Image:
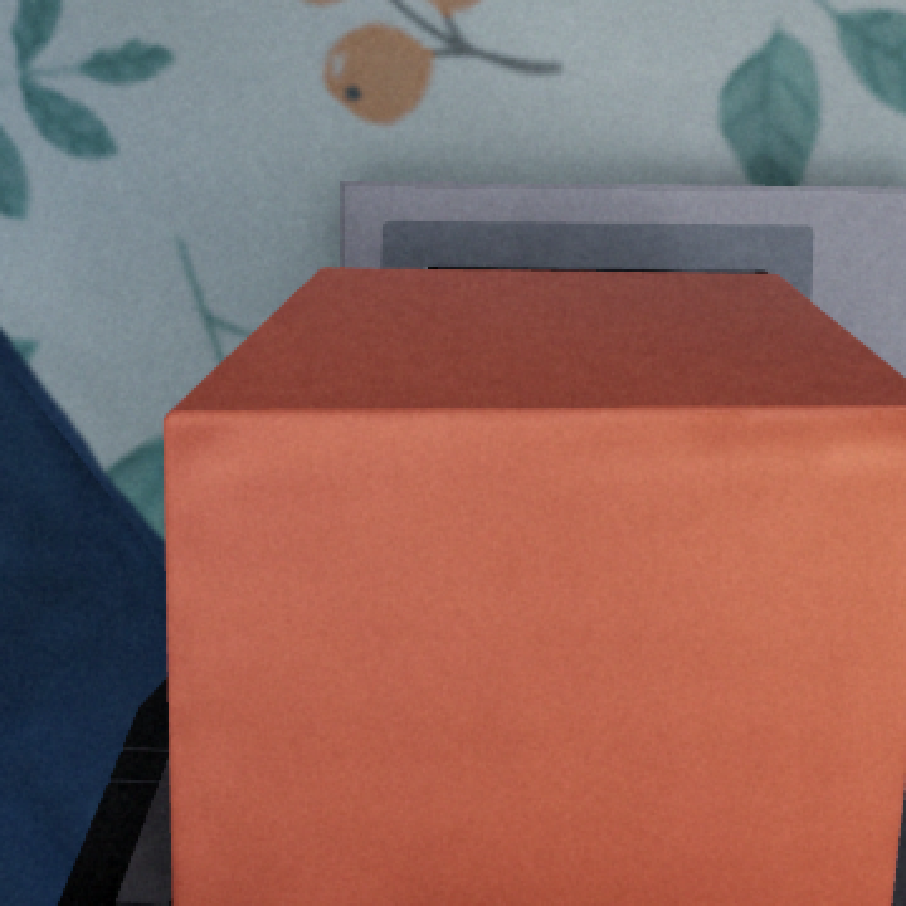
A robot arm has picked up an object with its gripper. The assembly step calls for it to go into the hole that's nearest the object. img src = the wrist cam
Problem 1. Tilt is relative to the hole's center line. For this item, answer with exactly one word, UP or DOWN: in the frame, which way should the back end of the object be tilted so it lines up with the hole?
UP

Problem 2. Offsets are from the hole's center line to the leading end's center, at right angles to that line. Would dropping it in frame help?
Yes

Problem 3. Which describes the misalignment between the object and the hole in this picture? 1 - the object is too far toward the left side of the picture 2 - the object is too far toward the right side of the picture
1

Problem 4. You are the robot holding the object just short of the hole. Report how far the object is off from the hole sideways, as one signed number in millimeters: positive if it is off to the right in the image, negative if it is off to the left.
-10.2 mm
